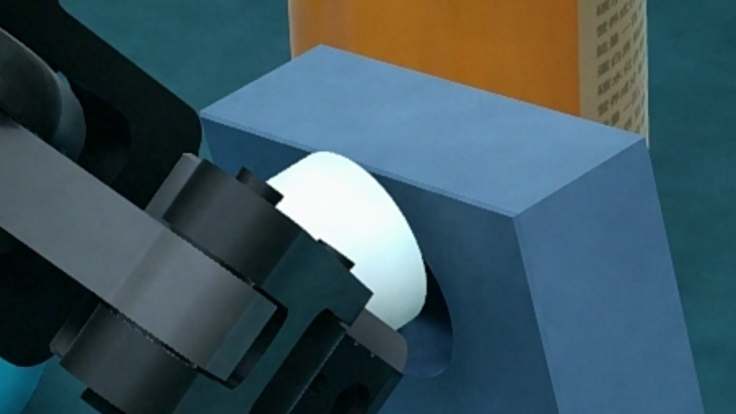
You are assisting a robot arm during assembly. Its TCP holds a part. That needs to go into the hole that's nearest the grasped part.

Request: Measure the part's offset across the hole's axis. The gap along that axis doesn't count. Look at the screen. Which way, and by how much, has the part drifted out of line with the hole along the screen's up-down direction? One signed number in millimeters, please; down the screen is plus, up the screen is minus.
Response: -8 mm

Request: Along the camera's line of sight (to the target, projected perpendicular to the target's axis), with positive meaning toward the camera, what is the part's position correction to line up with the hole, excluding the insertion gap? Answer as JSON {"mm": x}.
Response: {"mm": -13}

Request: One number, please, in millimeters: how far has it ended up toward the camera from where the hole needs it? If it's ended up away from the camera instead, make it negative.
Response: +13 mm

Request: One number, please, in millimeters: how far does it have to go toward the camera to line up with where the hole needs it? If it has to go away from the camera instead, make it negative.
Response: -13 mm
